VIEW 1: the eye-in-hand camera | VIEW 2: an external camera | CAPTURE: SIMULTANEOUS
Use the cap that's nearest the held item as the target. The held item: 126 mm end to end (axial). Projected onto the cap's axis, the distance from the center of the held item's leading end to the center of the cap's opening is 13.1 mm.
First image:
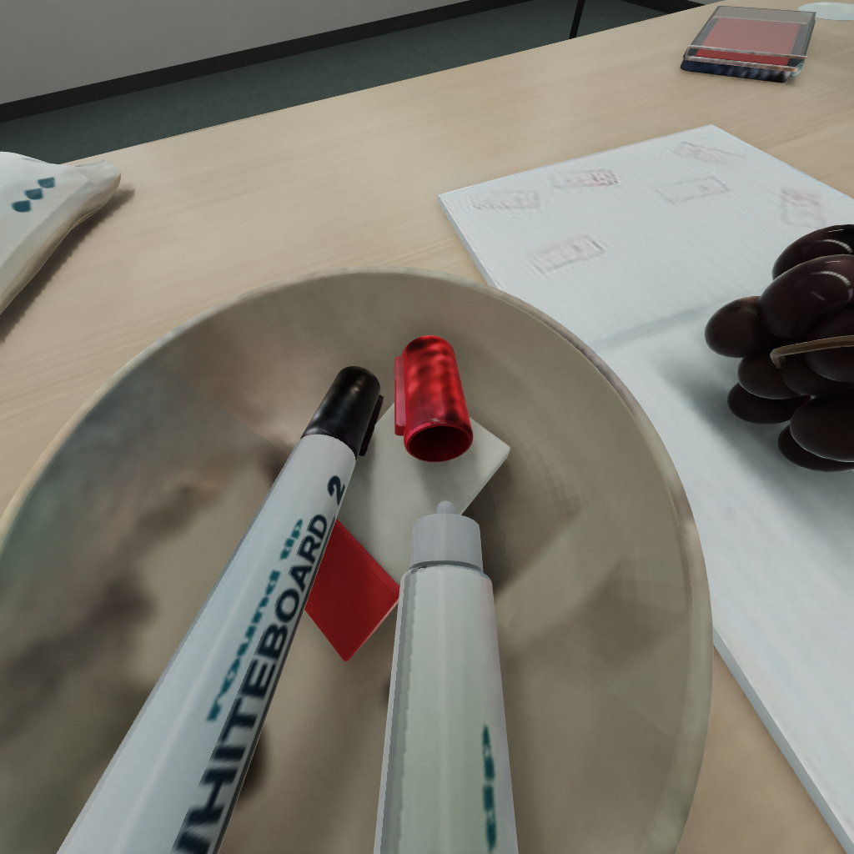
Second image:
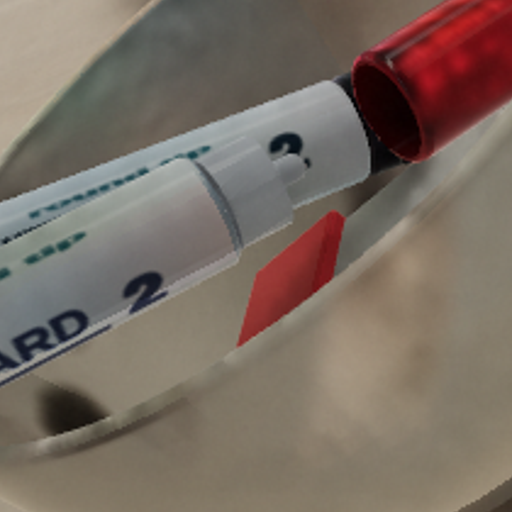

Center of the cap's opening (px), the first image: (439, 445)
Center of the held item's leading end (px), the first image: (445, 501)
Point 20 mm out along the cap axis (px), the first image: (451, 541)
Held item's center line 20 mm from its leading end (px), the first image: (445, 637)
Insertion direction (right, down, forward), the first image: [-0.08, -0.77, 0.63]
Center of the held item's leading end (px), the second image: (303, 161)
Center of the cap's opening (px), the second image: (387, 112)
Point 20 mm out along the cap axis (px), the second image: (261, 195)
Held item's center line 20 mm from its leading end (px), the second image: (157, 236)
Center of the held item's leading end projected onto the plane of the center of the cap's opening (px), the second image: (385, 107)
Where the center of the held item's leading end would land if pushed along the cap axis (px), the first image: (438, 443)
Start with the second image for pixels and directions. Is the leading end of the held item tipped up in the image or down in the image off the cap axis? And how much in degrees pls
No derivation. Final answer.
6 degrees down
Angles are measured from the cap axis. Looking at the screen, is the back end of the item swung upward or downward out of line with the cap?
upward
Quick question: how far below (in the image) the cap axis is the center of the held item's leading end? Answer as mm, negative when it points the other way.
-0.6
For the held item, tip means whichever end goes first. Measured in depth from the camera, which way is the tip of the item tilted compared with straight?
Toward the camera
